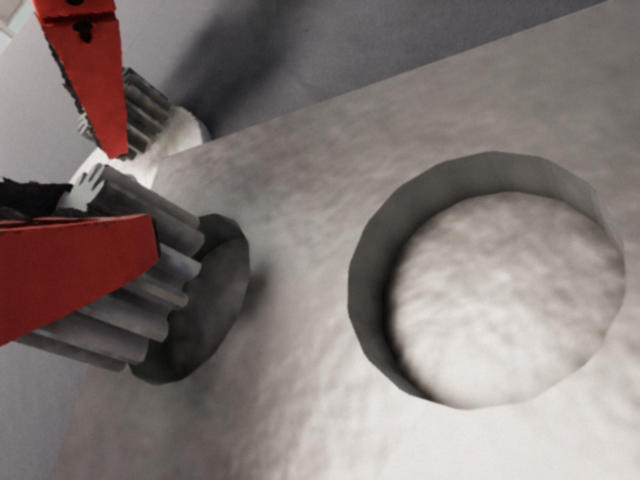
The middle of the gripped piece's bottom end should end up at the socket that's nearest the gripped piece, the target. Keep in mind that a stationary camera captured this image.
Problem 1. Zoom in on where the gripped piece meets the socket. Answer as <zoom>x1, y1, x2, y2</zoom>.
<zoom>20, 120, 370, 470</zoom>
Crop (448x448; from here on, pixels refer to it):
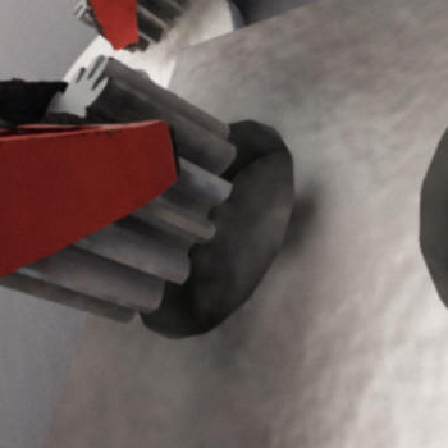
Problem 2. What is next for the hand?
Tilt the gripped piece's tail end 9° toward the viewer, pivoting on its leading end. Shift the gripped piece 1.9 mm toward the top of the picture and 1.9 mm toward the viewer. Then guide it straight in.
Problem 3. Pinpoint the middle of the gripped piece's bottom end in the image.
(168, 215)
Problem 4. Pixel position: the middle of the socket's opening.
(207, 221)
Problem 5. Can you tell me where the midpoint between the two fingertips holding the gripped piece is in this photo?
(131, 144)
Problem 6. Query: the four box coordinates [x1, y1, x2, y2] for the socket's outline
[131, 121, 294, 338]
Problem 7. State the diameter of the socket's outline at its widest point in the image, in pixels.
237 px
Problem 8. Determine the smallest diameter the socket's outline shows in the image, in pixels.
136 px
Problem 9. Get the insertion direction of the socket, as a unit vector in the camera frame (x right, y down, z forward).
[0.55, 0.42, 0.72]
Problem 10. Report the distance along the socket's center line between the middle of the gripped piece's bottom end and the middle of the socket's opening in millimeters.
7.4 mm
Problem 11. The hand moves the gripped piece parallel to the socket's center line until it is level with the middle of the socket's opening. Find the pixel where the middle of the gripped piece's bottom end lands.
(197, 228)
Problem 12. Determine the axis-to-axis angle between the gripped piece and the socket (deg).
9°
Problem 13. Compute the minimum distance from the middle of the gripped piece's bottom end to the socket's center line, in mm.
2.7 mm
